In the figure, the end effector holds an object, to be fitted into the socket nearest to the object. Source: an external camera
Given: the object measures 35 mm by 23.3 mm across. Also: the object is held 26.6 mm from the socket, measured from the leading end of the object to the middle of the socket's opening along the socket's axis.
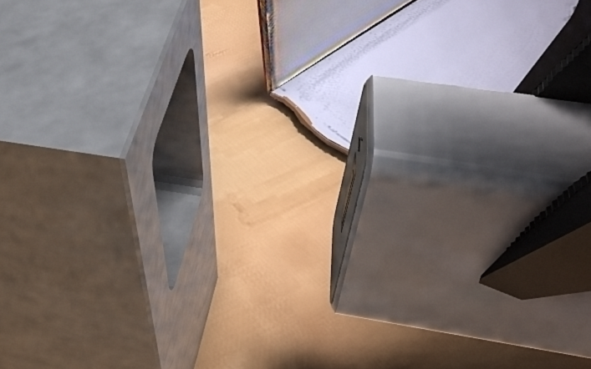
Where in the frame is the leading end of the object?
[346, 195]
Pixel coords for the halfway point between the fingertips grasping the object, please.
[480, 227]
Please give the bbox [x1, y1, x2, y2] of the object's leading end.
[327, 64, 366, 321]
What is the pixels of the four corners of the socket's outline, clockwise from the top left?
[192, 38], [204, 187], [170, 299], [150, 154]
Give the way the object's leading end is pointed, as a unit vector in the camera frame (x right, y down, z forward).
[-0.97, -0.14, 0.18]
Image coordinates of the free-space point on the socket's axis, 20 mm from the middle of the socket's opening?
[303, 191]
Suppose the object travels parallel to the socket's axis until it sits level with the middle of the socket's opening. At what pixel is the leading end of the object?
[185, 171]
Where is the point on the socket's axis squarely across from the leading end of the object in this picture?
[345, 197]
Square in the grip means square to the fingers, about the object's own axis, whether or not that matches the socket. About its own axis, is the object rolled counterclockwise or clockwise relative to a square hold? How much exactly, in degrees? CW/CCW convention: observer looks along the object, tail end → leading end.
clockwise, 8°
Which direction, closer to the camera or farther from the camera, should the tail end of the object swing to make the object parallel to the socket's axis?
closer
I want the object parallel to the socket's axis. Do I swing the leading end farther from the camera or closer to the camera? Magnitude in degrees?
farther, 7°
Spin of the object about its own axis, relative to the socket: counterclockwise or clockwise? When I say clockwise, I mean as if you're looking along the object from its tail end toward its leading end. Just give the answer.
clockwise
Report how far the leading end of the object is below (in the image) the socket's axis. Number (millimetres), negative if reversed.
0
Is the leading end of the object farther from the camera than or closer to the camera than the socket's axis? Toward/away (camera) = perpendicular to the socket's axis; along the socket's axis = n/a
farther
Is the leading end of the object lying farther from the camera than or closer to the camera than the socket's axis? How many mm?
farther, 3 mm
